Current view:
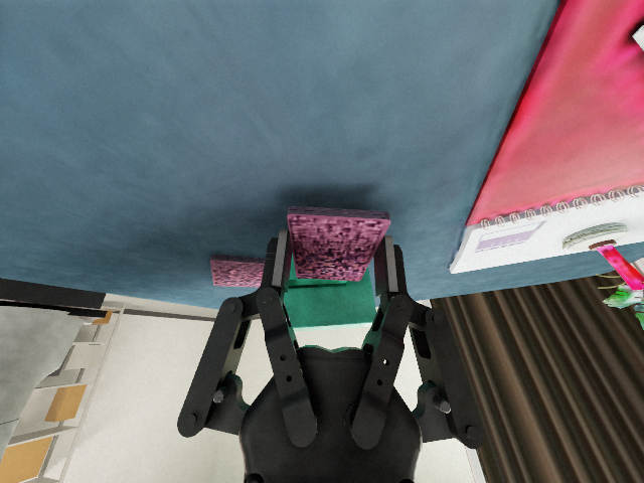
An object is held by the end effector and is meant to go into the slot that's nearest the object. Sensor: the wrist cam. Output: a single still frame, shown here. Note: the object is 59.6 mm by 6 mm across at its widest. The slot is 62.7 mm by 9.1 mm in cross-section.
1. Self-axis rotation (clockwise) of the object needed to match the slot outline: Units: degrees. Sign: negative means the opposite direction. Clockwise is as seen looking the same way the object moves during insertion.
-7

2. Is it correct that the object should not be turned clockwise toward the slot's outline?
Yes

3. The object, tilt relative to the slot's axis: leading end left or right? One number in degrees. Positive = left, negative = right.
-4

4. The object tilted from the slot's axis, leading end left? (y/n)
no

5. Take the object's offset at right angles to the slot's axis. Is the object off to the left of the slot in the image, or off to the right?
It's off to the right.

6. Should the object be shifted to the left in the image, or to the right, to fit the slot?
It should be shifted to the left.

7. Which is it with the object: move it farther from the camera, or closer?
Move it closer to the camera, 4.3 mm.

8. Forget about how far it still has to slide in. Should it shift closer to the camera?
Yes

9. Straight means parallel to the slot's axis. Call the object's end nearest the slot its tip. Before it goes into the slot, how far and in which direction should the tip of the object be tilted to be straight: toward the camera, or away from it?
4° away from the camera

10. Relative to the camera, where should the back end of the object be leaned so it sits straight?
Toward the camera
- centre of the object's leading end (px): [328, 276]
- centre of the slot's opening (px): [319, 282]
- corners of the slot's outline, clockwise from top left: [286, 279], [349, 276], [351, 285], [286, 288]
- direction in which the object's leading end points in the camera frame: [-0.04, 0.55, 0.84]

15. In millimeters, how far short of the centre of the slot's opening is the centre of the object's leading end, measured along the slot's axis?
Hard to tell at this size: roughly 8 to 29 mm. A closer look would help.
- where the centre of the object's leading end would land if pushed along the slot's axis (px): [326, 280]
